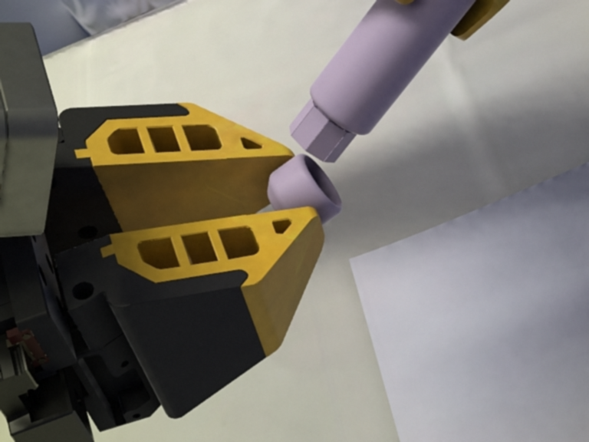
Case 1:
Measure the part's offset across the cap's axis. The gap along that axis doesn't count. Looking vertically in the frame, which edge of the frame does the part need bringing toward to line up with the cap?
The bottom edge

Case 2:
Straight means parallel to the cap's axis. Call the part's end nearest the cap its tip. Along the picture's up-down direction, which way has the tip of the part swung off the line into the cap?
Downward

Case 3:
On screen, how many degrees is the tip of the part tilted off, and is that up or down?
15°, down

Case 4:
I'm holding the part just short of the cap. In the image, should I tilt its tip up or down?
Up

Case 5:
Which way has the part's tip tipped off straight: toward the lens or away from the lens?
Away from the lens, by 7°.

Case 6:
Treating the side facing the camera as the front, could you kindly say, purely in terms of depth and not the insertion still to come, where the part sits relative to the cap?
In front of it

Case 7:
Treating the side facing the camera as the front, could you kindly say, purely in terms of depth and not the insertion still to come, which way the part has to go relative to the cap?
Toward the back
